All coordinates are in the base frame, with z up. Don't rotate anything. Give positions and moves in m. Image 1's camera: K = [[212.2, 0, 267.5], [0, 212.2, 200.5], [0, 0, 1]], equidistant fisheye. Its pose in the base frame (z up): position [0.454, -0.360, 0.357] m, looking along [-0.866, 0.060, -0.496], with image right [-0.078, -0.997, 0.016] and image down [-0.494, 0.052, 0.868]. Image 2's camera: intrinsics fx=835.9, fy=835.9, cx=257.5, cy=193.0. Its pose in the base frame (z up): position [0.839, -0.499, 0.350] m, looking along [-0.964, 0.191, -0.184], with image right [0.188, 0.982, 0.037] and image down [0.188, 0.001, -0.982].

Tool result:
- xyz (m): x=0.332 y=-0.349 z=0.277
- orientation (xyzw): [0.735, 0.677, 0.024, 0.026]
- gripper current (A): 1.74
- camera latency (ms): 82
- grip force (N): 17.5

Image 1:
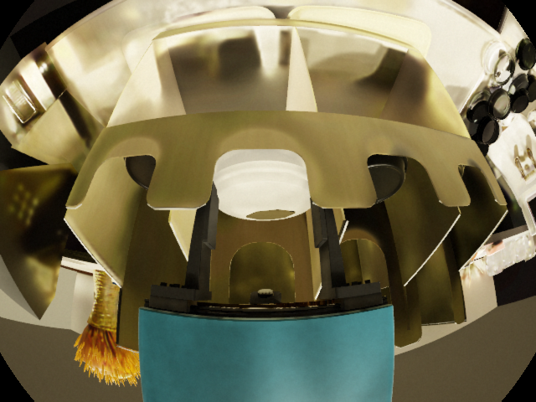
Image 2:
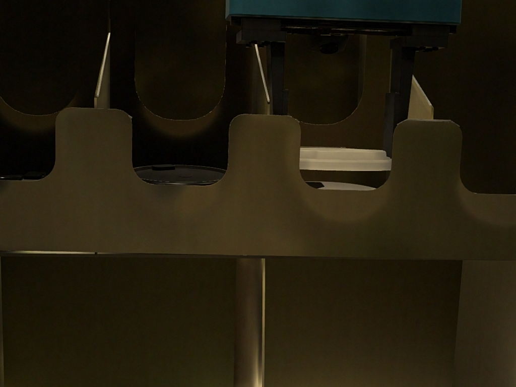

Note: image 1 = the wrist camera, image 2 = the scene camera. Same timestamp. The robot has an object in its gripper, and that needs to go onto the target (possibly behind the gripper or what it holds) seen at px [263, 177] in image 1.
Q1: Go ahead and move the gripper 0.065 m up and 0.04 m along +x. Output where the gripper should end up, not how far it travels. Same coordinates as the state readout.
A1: x=0.372 y=-0.349 z=0.342
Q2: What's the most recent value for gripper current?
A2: 1.74 A
